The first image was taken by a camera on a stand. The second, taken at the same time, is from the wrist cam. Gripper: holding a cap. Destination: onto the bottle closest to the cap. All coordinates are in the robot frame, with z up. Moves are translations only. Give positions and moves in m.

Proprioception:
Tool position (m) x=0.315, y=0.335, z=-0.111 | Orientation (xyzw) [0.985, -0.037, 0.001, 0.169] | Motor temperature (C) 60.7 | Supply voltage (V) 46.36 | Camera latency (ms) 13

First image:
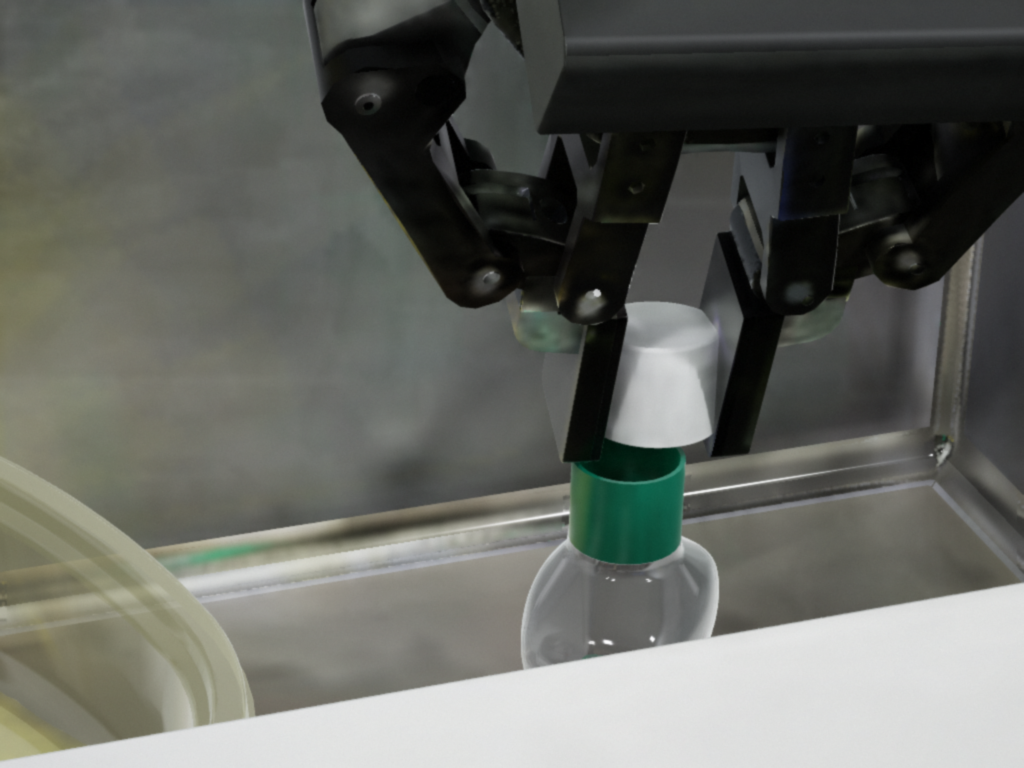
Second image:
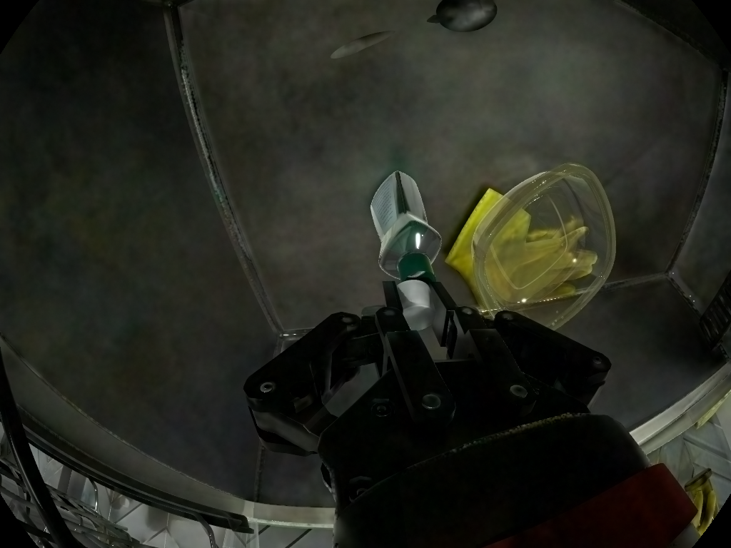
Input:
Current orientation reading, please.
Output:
[0.985, -0.037, 0.001, 0.169]

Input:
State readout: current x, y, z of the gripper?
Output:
x=0.315, y=0.335, z=-0.111

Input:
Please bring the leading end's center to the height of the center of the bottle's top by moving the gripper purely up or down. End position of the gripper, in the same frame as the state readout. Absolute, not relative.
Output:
x=0.315, y=0.335, z=-0.115
